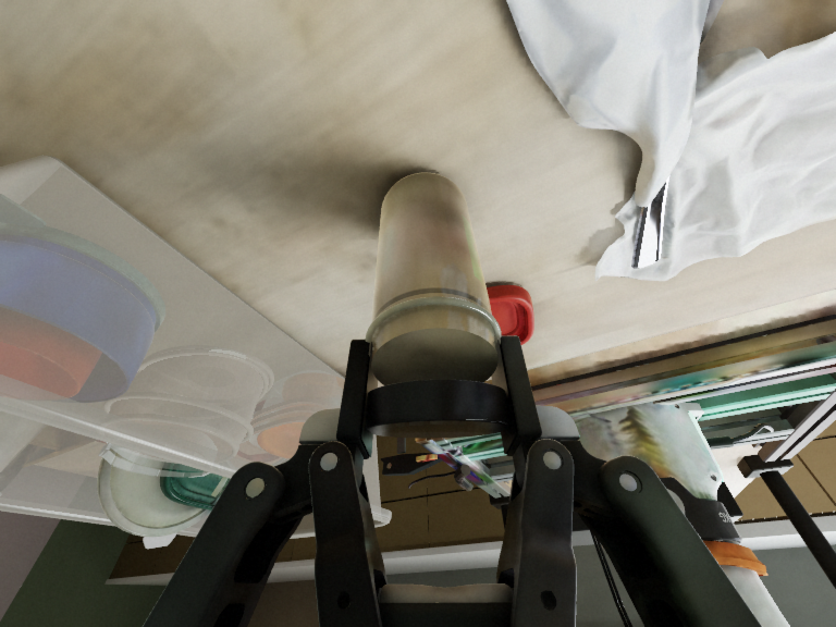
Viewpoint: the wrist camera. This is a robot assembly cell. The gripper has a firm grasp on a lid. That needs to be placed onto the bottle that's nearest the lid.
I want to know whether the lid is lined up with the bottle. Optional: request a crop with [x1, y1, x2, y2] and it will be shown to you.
[290, 280, 560, 550]
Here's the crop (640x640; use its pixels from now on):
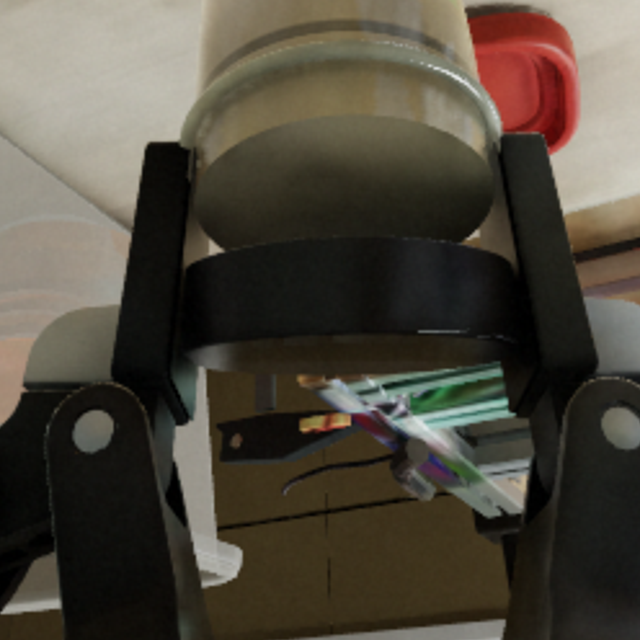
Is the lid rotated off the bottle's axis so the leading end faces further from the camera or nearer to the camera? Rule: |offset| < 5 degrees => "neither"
Nearer
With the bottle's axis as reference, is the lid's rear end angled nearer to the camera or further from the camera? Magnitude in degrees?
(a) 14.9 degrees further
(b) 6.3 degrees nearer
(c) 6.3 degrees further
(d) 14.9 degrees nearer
a
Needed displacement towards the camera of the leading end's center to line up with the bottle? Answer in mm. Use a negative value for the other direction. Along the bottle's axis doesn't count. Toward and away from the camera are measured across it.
8.1
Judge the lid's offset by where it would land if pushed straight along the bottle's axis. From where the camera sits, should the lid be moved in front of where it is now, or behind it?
in front
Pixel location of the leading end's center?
[345, 278]
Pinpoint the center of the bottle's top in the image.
[344, 208]
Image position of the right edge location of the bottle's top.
[495, 199]
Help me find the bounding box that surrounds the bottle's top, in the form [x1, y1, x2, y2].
[195, 114, 493, 278]
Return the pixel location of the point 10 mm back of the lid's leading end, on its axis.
[348, 348]
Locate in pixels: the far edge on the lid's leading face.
[349, 308]
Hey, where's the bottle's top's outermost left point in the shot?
[194, 217]
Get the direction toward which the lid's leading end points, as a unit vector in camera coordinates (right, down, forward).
[-0.01, -0.90, 0.44]
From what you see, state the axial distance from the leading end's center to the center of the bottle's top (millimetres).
7.4
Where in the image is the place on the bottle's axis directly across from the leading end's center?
[347, 252]
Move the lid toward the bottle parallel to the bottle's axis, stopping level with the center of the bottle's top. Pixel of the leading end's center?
[342, 235]
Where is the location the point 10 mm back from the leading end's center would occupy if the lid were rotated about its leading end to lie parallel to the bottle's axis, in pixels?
[349, 343]
